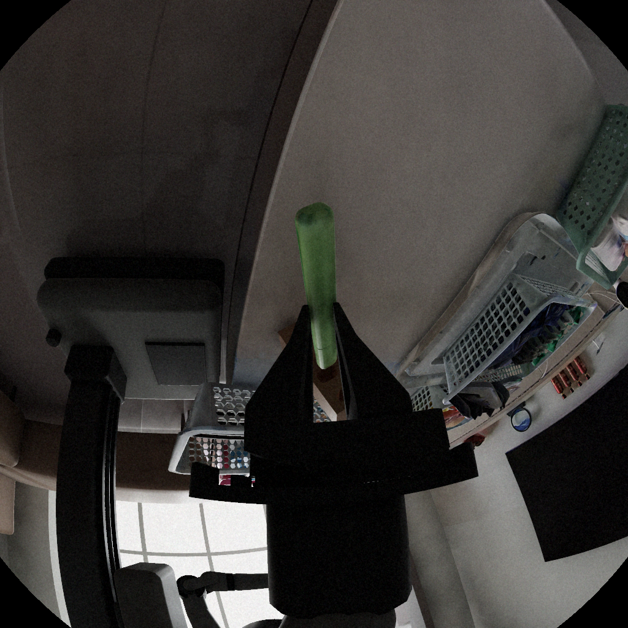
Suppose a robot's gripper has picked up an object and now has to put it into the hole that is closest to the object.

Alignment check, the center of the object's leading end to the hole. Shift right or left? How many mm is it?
Left, 0.2 mm
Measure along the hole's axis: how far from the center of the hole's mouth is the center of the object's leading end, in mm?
19.7 mm
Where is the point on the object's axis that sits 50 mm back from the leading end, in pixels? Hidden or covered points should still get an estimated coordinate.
(324, 330)
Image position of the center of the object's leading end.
(327, 362)
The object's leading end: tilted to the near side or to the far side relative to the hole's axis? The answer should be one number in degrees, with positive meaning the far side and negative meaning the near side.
6
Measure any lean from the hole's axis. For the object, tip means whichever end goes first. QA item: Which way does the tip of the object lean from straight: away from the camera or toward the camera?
The tip leans 6° away from the camera.
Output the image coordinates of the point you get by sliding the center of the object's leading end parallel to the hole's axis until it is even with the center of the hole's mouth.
(327, 374)
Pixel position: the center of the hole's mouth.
(327, 374)
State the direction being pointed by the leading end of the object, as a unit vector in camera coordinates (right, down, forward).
[0.07, 0.57, 0.82]
